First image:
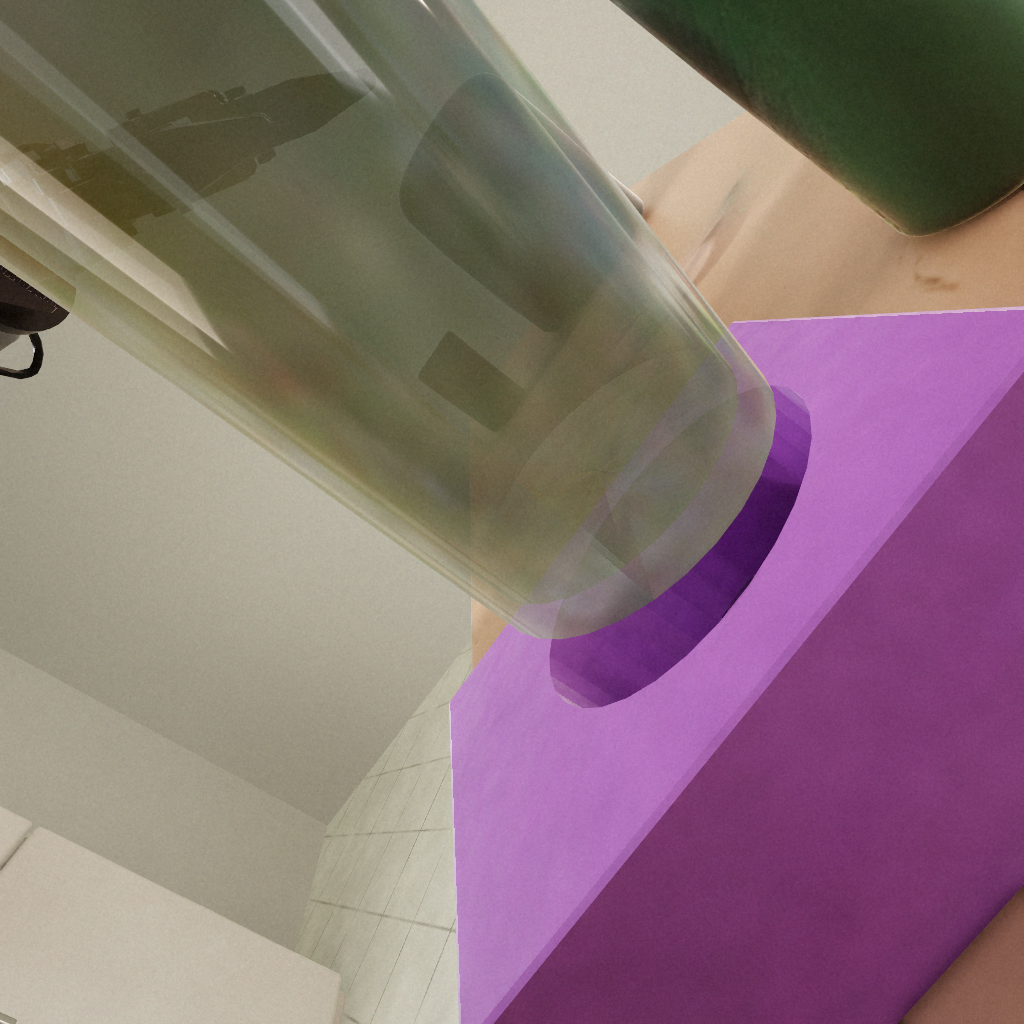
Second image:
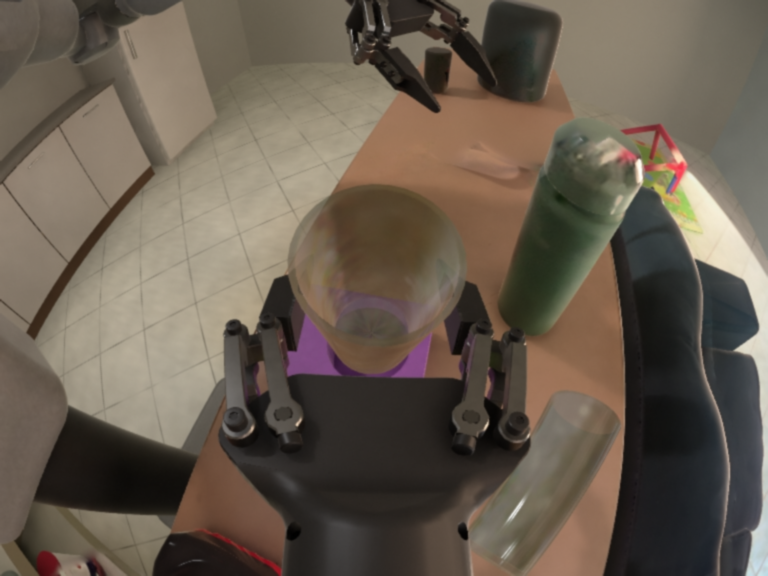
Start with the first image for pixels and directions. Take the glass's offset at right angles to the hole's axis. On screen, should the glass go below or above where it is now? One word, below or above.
below

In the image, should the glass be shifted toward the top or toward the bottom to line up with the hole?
Toward the bottom

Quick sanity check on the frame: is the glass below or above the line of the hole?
Above

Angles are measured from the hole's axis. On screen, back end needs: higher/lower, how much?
Lower, 7°

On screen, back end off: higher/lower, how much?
Higher, 7°

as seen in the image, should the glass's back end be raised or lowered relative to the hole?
it should be lowered.

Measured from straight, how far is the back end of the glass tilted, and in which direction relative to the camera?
12°, toward the camera

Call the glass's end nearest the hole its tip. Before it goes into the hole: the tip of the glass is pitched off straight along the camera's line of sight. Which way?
Away from the lens

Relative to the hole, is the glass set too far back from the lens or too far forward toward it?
Too far back from the lens, 3.2 mm.
